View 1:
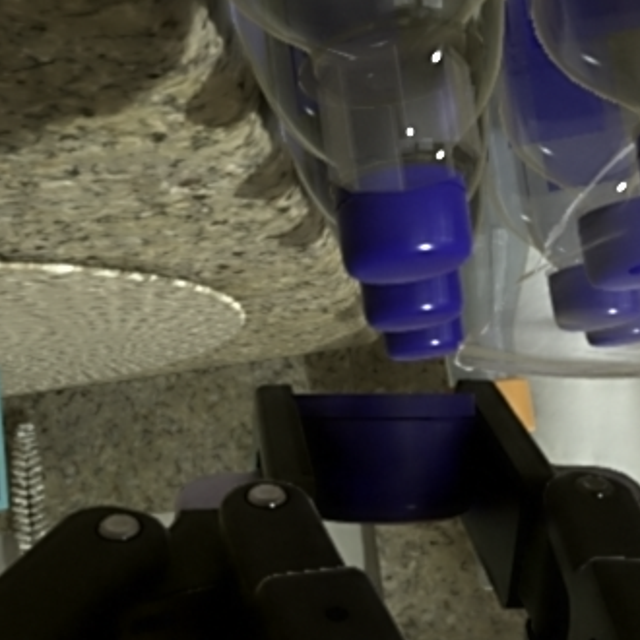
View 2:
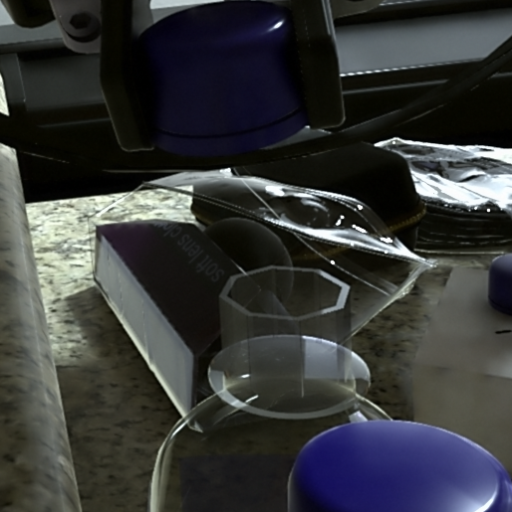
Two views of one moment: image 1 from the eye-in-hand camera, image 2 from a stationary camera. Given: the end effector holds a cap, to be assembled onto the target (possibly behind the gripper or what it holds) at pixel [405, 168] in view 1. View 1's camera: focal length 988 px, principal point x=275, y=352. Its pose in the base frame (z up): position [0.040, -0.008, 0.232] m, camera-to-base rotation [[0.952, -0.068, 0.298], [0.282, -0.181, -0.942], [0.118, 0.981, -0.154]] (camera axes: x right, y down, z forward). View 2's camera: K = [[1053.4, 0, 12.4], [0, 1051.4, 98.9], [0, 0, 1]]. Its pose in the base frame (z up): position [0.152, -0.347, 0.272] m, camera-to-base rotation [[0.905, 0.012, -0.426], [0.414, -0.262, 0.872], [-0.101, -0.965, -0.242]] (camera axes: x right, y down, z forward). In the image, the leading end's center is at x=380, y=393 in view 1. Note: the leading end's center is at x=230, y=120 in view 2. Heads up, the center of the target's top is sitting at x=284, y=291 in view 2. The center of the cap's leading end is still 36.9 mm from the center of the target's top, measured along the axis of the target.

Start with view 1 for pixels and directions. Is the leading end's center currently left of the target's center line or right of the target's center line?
left
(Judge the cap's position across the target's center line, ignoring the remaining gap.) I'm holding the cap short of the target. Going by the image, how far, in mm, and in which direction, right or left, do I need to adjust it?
9.2 mm, right
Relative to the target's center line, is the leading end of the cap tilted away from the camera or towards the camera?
towards
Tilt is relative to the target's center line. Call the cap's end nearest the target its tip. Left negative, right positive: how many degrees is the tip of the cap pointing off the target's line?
7°
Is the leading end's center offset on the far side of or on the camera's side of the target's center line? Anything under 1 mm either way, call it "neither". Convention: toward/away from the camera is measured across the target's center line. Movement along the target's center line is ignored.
far side
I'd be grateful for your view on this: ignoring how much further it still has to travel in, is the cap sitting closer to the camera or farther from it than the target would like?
farther
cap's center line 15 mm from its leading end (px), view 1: x=381, y=484
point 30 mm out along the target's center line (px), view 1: x=430, y=343
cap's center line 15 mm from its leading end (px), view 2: x=217, y=46
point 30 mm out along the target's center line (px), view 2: x=278, y=147
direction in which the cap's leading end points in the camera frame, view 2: [0.23, 0.92, 0.33]
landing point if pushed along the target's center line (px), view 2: x=240, y=300
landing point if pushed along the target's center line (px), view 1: x=351, y=180
